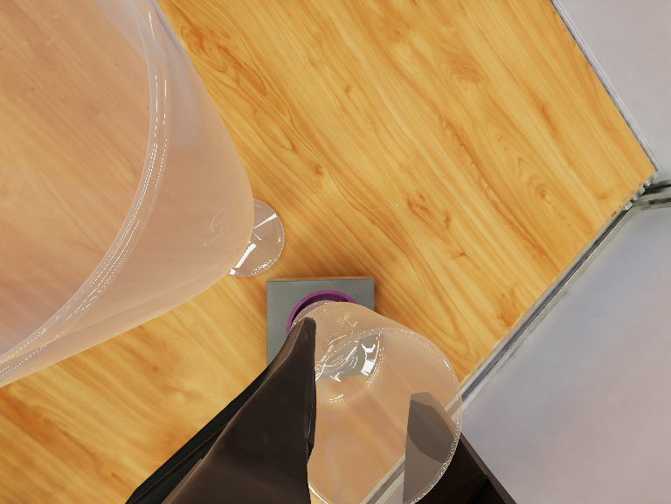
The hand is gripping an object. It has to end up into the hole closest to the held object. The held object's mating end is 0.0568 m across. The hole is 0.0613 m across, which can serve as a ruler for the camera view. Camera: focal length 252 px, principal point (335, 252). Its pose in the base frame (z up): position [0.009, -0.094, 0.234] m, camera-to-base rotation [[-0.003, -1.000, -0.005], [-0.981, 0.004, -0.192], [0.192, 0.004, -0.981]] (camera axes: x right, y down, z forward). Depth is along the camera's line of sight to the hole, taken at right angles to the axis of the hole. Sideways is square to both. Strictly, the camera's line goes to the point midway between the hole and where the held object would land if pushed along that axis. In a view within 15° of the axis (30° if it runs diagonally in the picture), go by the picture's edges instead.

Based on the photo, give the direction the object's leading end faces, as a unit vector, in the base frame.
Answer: [-0.05, 0.04, -1.00]

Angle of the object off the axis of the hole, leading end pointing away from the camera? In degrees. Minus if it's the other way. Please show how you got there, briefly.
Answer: Leading end at (324, 335)
50 mm back along its center line: (340, 358)
If it were straight, that would be at (337, 362)
The difference has a component of 2.5 px closer to the camera
At about 1.58 px/mm, that's 2.5 / 1.58 = 1.6 mm
Its tail end leans asin(1.6 / 50) = 2° that way, so its leading end points farther from the camera
Answer: 2

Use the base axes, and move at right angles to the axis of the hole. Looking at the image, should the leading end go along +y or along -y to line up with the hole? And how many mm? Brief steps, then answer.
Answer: Move right ≈ 3.7 mm, along [0.43, -0.90, 0.00]
Move farther from the camera ≈ 0.3 mm, along [-0.90, -0.43, 0.00]
y: 3.7 × -0.9 + 0.3 × -0.43 = -3.5 mm
Answer: 3.5 mm -y

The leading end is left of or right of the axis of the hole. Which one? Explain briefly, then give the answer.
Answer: Leading end at (324, 335), hole at (326, 329)
Gap along the axis ≈ 11.6 mm
Pushed straight in, it lands at (322, 331)
Its miss has a component of 4.4 px left
Scale that way ≈ 1.19 px/mm
Offset = 4.4 / 1.19 = 3.7 mm
Answer: left

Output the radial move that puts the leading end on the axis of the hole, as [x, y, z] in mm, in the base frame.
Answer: [1.3, -3.5, 0.0]

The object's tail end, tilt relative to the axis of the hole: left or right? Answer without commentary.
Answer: right
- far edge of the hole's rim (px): (341, 360)
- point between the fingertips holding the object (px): (376, 359)
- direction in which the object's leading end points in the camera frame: [-0.23, 0.05, 0.97]
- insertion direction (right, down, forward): [-0.19, 0.00, 0.98]
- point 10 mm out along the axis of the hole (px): (328, 333)
